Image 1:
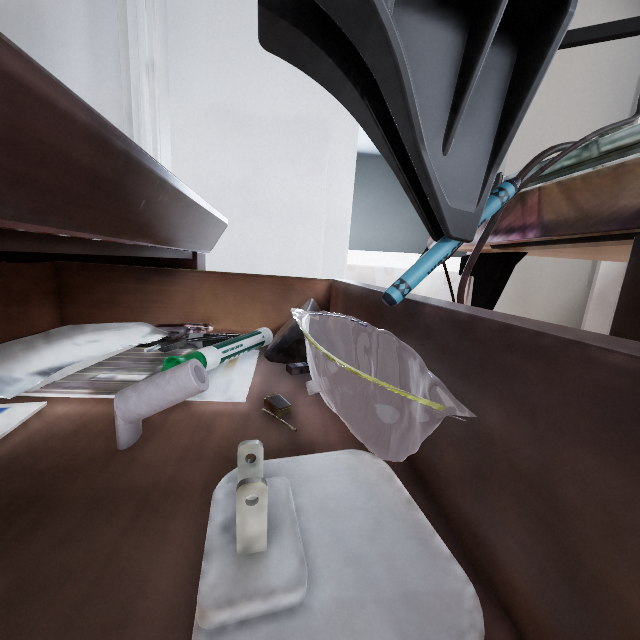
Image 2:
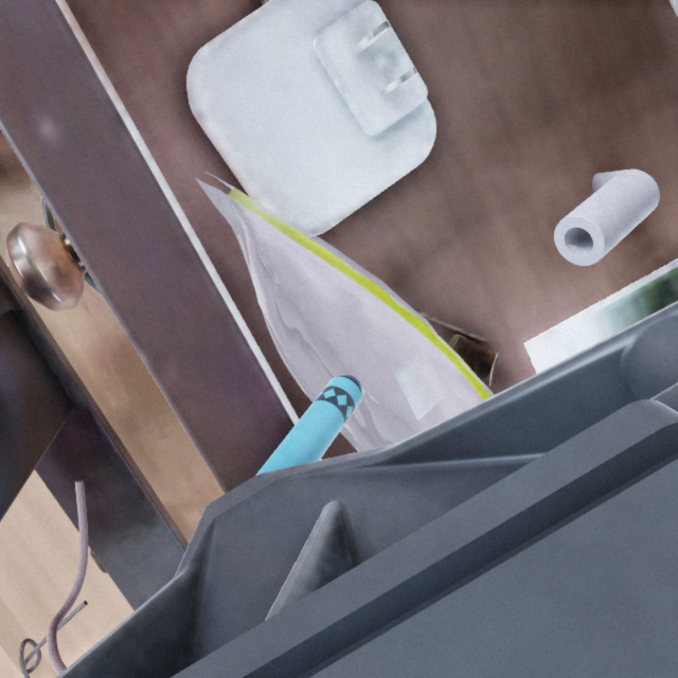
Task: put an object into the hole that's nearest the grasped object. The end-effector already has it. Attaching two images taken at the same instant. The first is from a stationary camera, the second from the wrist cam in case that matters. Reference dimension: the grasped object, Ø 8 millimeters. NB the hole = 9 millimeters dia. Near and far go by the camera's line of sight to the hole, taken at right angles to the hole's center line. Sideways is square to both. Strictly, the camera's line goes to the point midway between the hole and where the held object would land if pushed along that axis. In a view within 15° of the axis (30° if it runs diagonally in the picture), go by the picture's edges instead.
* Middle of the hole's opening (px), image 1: (200, 374)
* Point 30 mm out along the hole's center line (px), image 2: (521, 291)
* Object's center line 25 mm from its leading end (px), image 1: (426, 264)
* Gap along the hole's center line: 89 mm
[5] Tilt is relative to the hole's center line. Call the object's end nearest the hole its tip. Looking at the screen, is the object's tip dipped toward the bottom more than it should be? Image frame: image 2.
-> No
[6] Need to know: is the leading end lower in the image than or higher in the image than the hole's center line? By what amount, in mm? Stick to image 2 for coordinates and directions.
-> 9 mm higher
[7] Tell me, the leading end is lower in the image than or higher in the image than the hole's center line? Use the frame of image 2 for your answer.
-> Higher
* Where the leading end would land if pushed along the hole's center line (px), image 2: (559, 215)
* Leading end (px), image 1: (385, 302)
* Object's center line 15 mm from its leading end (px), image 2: (319, 426)
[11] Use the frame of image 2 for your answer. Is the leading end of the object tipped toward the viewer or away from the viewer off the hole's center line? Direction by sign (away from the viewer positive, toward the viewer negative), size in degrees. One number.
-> 15
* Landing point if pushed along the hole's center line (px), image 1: (196, 387)
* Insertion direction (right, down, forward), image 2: [0.69, -0.51, 0.52]
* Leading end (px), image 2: (350, 383)
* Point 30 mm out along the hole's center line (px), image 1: (261, 347)
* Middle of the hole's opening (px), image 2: (578, 241)
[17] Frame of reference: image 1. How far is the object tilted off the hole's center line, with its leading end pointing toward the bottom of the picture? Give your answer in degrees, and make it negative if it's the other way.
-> 19
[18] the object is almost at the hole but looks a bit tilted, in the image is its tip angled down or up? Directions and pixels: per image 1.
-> its tip is angled down.
